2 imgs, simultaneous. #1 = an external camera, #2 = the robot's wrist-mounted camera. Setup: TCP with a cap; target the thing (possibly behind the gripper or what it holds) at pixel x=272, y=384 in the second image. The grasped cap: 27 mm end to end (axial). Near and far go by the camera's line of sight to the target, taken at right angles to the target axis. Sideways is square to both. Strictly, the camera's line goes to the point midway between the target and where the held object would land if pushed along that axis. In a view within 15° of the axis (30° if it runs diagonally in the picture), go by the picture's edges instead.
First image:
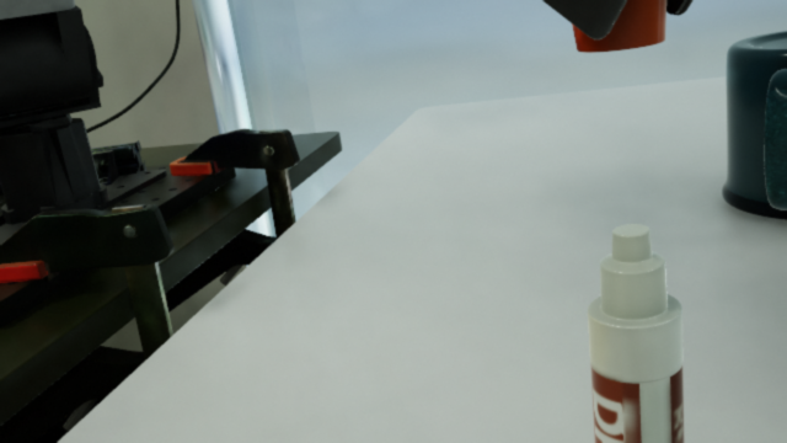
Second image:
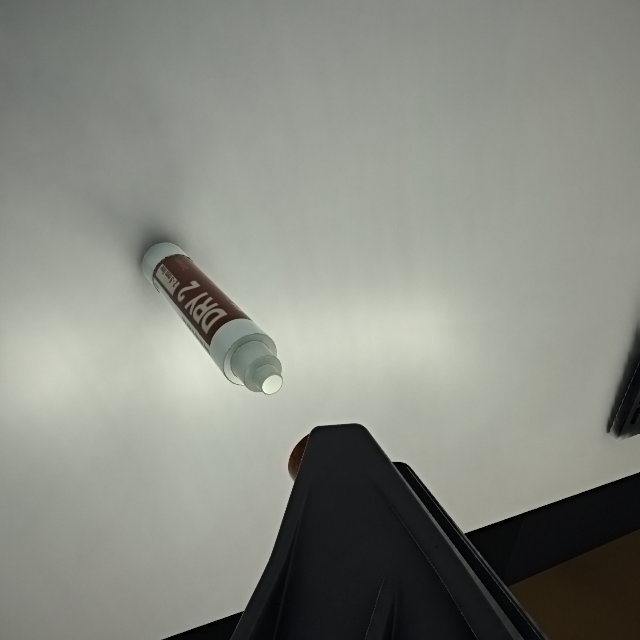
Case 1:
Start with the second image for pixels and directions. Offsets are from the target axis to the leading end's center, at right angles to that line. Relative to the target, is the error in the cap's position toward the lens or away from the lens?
Toward the lens
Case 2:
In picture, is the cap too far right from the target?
No
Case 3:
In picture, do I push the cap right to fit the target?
Yes
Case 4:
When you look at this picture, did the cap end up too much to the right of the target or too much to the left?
left
